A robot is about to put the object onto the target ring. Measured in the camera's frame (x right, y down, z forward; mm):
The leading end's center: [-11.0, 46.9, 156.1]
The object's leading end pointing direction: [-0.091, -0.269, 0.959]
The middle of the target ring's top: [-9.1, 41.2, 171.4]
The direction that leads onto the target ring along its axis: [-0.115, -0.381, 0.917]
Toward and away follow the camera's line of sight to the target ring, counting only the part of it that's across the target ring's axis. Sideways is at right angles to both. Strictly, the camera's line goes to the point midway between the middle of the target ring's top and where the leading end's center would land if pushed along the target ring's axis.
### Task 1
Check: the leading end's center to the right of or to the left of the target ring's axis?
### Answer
left
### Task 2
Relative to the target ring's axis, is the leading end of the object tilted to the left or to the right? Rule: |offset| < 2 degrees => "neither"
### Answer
neither
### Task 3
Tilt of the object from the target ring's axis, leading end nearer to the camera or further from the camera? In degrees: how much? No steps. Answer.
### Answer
6.9 degrees further
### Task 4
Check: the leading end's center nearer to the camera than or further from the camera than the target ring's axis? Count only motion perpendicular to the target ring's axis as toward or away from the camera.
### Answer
nearer
